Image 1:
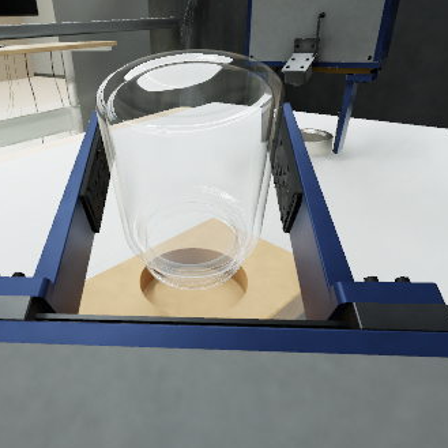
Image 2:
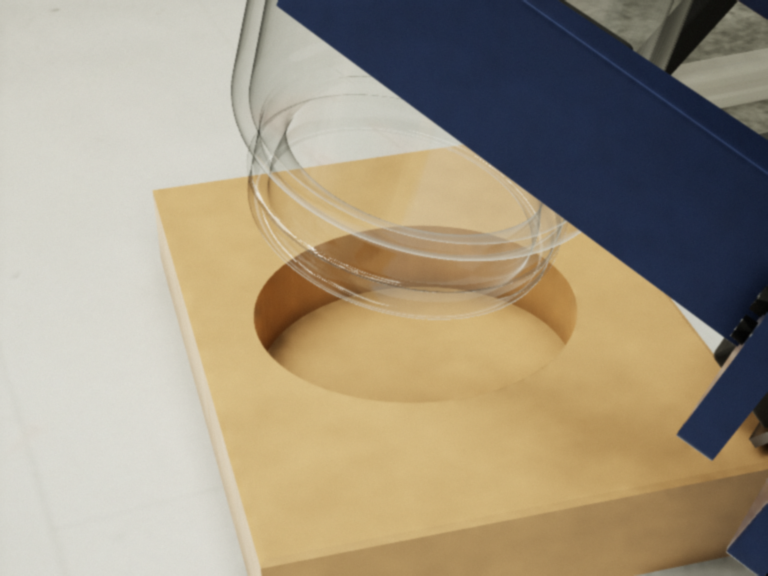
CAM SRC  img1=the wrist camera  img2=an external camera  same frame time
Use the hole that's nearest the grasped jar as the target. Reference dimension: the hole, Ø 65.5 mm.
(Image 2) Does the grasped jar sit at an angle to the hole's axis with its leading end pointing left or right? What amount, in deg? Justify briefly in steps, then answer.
Leading end at [399, 217]
20 mm back along its center line: [423, 136]
If it were straight, that would be at [396, 126]
The difference has a component of 26.6 px right
At about 5.27 px/mm, that's 26.6 / 5.27 = 5.0 mm
Its tail end leans asin(5.0 / 20) = 14° that way, so its leading end points left
=> left, 14 deg
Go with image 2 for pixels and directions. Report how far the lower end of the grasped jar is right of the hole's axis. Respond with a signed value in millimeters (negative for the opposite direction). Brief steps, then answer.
Leading end at [399, 217], hole at [415, 306]
Gap along the axis ≈ 20.3 mm
Pushed straight in, it lands at [401, 303]
Its miss has a component of 13.5 px left
Scale that way ≈ 4.92 px/mm
Offset = 13.5 / 4.92 = 2.7 mm
=> -2.7
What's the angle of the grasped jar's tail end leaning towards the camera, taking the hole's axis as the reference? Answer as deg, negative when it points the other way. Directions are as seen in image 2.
8
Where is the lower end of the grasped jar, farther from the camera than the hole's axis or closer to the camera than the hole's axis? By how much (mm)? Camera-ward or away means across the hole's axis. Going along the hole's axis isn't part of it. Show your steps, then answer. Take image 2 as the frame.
Image 2: leading end at [399, 217], hole at [415, 306]
Image 1: leading end at [191, 247], hole at [192, 277]
Let g be the gap along the axis, d the offset away from image 2's camera, and s the offset to the right in image 2
s ≈ -2.7 mm
In image 2 it looks 17.6 mm out along the axis: 0.84 g + 0.54 d = 17.6
In image 1 it looks -0.3 mm across the axis (right is positive): 0.88 d + 0.48 s = -0.3
Solving: g = 20.2 mm, d = 1.1 mm
=> farther, 1.1 mm
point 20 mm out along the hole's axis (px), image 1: [192, 250]
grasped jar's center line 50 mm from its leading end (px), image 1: [190, 182]
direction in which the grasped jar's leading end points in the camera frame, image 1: [0.07, 0.73, 0.68]
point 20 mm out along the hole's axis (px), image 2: [413, 221]
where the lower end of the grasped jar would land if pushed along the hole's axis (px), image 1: [192, 274]
